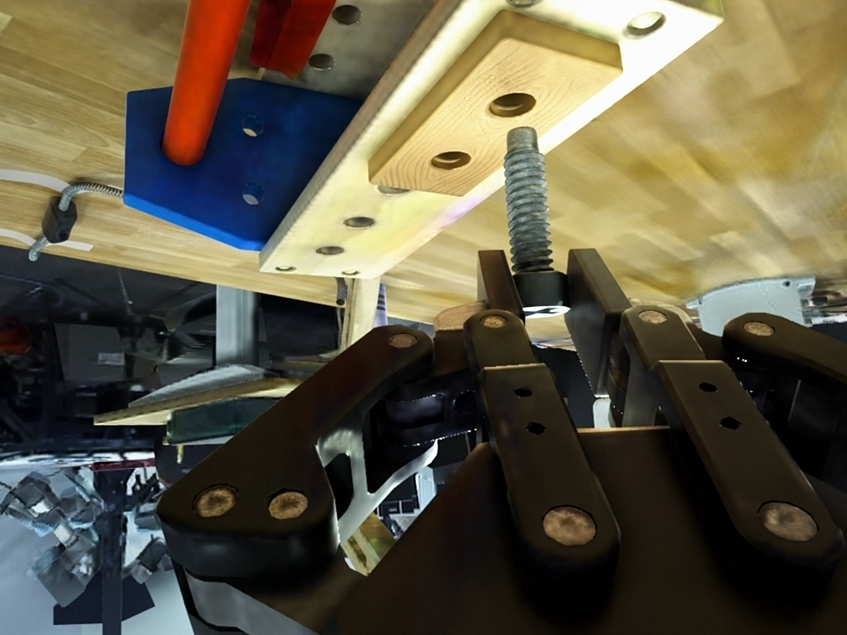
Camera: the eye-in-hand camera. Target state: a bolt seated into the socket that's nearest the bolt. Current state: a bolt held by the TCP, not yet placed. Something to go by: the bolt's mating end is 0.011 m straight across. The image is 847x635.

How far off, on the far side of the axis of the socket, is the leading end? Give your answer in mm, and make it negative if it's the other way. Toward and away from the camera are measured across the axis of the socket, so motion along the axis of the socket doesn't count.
-5.5
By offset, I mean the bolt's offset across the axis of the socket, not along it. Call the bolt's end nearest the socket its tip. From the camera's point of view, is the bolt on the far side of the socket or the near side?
The near side
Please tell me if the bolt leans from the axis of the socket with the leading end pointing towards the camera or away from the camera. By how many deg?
Towards, 4°
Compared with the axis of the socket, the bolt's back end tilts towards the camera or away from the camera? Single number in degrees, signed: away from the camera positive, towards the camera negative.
4
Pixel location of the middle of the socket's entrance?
(512, 106)
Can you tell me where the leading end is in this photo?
(521, 131)
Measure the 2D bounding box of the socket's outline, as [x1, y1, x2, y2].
[489, 93, 536, 118]
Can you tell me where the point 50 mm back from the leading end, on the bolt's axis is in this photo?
(535, 309)
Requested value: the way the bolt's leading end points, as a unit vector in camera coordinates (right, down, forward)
[-0.06, -0.99, 0.15]
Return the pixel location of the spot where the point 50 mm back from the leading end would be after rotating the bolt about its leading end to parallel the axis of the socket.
(541, 306)
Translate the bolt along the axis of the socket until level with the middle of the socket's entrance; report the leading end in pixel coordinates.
(517, 95)
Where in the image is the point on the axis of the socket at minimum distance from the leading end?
(516, 141)
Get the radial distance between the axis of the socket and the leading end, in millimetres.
5.8 mm
